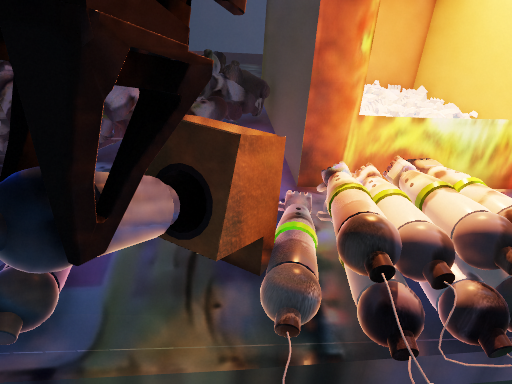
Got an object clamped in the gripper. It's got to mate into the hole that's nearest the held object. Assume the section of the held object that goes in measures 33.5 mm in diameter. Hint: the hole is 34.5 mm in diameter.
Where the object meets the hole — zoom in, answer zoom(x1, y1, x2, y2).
zoom(0, 10, 290, 300)
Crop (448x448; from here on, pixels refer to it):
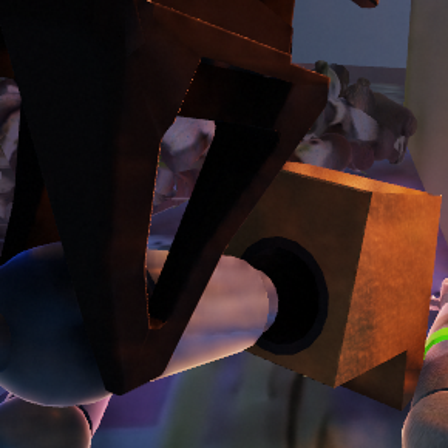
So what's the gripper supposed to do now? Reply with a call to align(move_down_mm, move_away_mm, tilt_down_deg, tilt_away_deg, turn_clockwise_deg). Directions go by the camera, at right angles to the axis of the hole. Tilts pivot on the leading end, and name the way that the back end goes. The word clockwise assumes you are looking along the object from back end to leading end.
align(0.2, 0.3, 4, 1, 0)
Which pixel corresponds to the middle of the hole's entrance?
(277, 296)
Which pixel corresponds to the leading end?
(251, 301)
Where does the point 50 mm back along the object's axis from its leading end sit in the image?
(118, 317)
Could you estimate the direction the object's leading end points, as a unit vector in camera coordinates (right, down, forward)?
[0.43, -0.05, 0.90]
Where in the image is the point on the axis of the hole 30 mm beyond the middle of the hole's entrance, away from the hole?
(216, 309)
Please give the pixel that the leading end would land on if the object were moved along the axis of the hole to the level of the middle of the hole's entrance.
(278, 295)
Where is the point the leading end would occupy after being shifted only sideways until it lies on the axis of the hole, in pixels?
(250, 302)
